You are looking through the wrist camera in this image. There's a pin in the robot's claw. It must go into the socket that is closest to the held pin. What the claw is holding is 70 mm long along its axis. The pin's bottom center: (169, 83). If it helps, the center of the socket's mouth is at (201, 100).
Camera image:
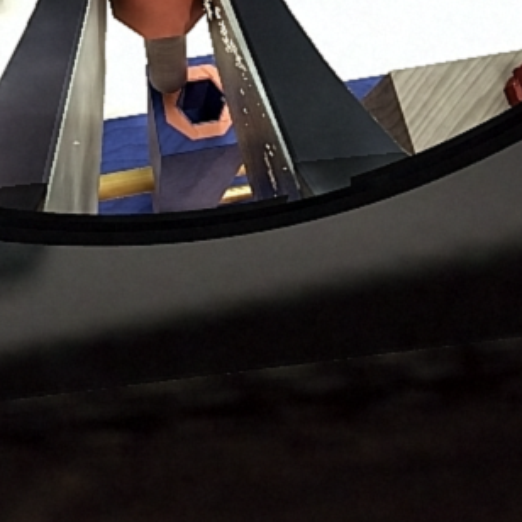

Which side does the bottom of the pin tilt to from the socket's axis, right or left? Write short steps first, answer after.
Bottom at (169, 83)
30 mm back along its center line: (164, 29)
If it were straight, that would be at (172, 38)
The difference has a component of 9.6 px left
At about 4.5 px/mm, that's 9.6 / 4.5 = 2.1 mm
Its rear end leans asin(2.1 / 30) = 4° that way, so its bottom points right
=> right
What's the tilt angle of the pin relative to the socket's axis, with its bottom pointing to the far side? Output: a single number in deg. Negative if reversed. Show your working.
Bottom at (169, 83)
30 mm back along its center line: (164, 29)
If it were straight, that would be at (172, 38)
The difference has a component of 7.9 px to the far side
At about 4.1 px/mm, that's 7.9 / 4.1 = 1.9 mm
Its rear end leans asin(1.9 / 30) = 4° that way, so its bottom points to the near side
=> -4
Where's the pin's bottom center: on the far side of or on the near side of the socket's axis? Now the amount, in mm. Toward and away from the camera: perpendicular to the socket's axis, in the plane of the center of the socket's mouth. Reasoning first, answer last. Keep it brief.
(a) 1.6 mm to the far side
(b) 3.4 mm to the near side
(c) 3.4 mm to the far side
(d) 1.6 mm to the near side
Bottom at (169, 83), socket at (201, 100)
Gap along the axis ≈ 0.7 mm
Pushed straight in, it lands at (169, 84)
Its miss has a component of 12.1 px to the far side
Scale that way ≈ 3.55 px/mm
Offset = 12.1 / 3.55 = 3.4 mm
=> c
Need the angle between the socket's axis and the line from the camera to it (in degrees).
18 deg
